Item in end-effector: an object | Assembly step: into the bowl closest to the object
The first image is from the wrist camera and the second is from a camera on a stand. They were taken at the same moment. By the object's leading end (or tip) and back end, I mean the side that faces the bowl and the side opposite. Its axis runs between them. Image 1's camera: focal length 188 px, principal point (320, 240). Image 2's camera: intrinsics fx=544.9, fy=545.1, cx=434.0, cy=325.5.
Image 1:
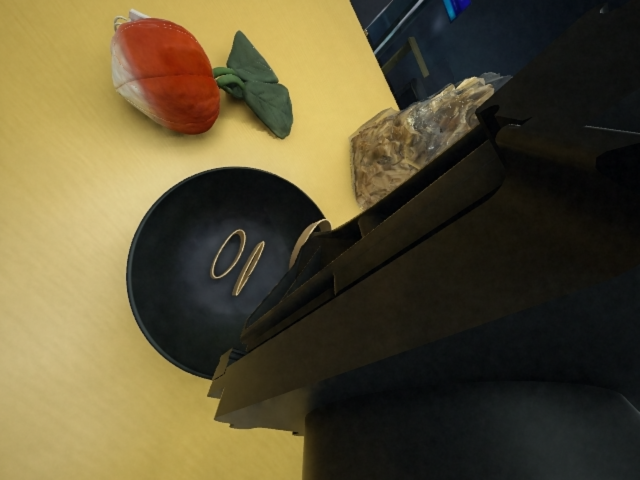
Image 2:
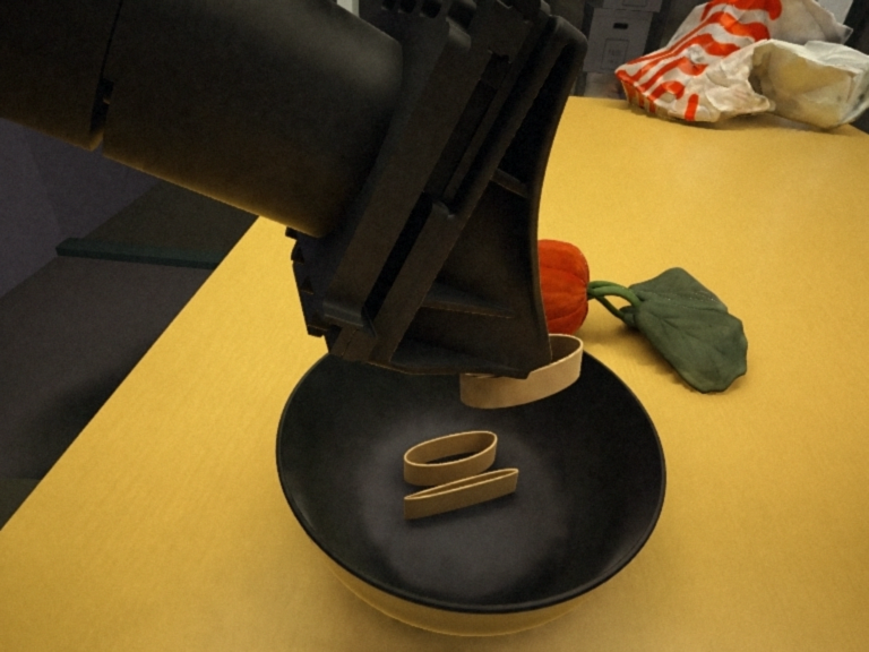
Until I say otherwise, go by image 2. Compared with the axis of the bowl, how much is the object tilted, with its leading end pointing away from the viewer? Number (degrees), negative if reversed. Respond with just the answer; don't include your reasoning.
-1
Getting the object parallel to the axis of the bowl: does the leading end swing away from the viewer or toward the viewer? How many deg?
1 degree away
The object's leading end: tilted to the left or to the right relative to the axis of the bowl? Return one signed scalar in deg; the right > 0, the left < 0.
+6
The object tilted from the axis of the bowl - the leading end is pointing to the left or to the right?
right
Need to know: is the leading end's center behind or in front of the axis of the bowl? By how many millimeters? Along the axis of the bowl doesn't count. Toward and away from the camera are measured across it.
5 mm in front
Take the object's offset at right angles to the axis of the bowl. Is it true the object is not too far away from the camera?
Yes
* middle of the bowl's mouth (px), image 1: (268, 262)
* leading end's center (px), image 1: (306, 250)
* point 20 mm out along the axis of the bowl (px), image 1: (279, 259)
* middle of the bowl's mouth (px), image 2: (470, 420)
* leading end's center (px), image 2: (520, 385)
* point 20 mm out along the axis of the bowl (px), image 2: (474, 387)
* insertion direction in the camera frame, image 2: [-0.05, 0.81, 0.58]
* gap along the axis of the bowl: 30 mm
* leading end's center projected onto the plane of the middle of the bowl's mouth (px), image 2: (511, 436)
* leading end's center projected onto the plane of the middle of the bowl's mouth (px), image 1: (287, 255)
